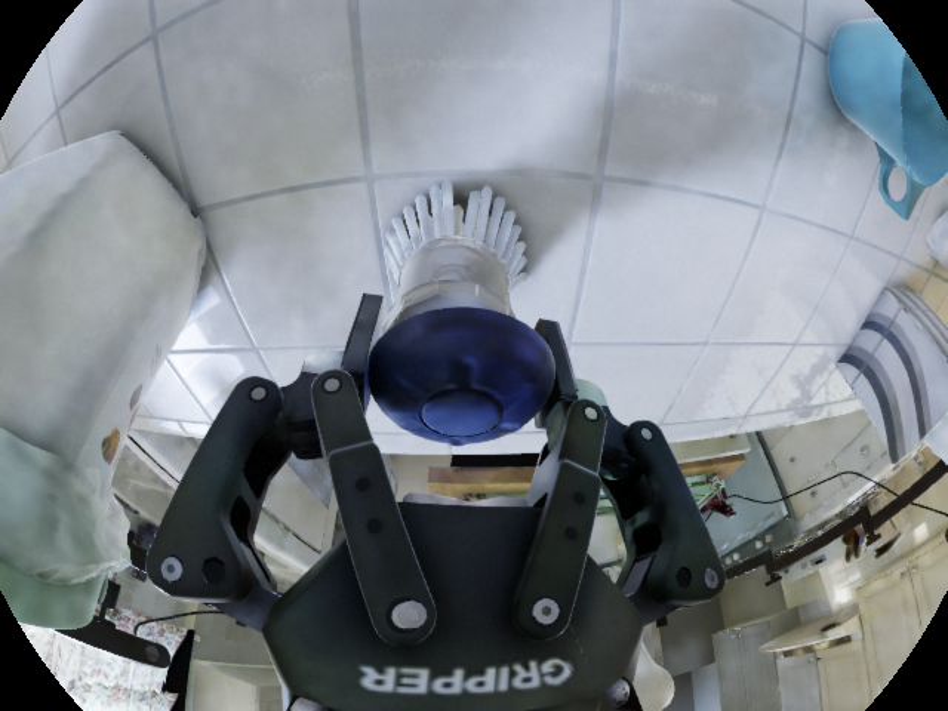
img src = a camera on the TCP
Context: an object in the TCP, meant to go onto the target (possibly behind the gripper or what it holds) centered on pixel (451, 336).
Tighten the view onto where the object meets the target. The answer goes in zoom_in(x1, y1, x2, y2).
zoom_in(290, 130, 640, 480)
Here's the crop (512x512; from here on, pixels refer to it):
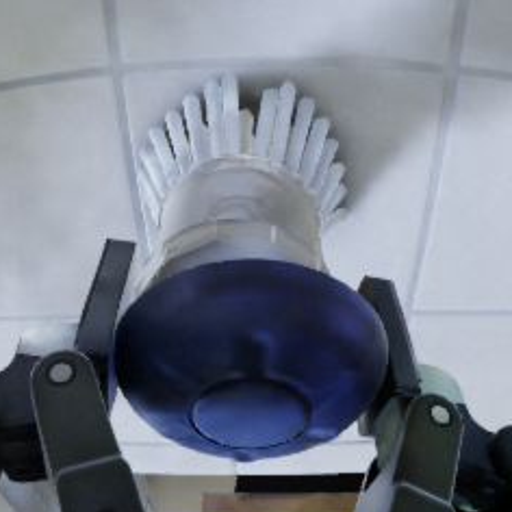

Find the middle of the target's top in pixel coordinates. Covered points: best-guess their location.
(236,301)

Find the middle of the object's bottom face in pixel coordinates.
(250,364)

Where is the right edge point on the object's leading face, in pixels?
(383,366)

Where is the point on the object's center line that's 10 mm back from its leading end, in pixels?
(250,401)

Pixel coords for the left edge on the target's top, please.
(138,298)

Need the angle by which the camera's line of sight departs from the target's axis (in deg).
42

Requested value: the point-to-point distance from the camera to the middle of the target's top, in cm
14.0 cm

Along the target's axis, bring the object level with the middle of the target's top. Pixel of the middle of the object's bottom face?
(252,279)

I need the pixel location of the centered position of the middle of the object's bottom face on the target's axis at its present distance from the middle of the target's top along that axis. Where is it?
(231,386)

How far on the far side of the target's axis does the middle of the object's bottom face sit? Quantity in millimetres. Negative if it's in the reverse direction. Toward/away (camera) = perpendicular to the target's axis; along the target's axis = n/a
-7.6

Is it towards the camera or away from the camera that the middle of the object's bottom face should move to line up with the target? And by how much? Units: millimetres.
7.6 mm away
